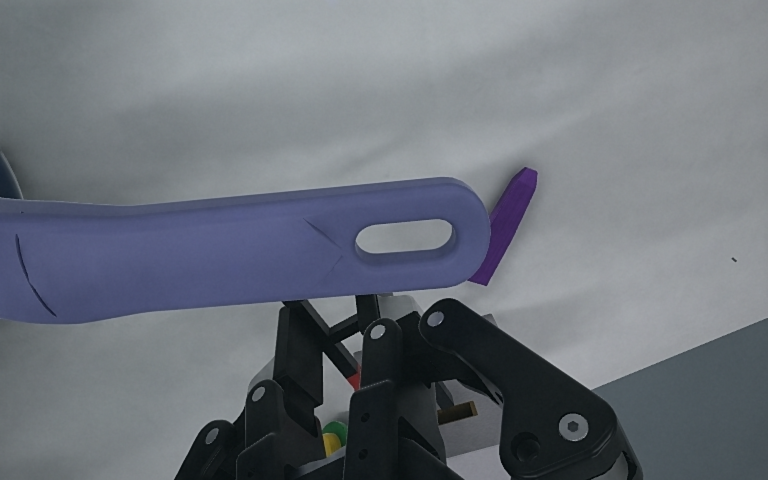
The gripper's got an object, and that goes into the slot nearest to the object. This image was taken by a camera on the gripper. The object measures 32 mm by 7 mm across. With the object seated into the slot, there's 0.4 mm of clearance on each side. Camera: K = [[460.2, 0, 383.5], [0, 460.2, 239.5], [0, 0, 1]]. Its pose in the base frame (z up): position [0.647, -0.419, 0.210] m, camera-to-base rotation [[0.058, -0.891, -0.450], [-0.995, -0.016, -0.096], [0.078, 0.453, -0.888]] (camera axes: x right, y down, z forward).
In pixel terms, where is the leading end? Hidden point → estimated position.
x=422, y=414
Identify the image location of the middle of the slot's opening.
x=437, y=418
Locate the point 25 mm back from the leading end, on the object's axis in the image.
x=394, y=378
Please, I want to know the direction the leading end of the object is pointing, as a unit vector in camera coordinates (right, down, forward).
[0.51, 0.77, 0.38]
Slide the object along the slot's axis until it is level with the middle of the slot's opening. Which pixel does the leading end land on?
x=425, y=423
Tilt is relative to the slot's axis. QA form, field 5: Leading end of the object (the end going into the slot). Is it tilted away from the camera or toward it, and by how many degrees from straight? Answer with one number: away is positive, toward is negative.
-4°
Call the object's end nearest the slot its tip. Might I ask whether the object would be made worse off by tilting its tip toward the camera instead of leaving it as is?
Yes
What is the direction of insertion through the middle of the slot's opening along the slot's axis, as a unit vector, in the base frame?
[-0.94, -0.34, 0.00]
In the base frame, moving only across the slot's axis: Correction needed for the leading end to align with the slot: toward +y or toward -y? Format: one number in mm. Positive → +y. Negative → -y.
-5.5
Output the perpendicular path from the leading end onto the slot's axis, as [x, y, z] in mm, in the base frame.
[2.0, -5.5, -0.9]
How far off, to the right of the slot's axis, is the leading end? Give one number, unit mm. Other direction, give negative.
-5.9
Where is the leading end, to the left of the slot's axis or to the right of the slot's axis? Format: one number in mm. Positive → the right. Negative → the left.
-5.9
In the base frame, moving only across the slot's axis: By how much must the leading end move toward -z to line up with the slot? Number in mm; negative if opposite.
0.9
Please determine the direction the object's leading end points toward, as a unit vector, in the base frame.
[-0.83, -0.56, 0.05]
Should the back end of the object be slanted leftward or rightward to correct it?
It should be slanted rightward.
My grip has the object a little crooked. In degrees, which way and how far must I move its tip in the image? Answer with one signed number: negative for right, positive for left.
14°
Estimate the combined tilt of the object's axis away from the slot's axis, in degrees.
14
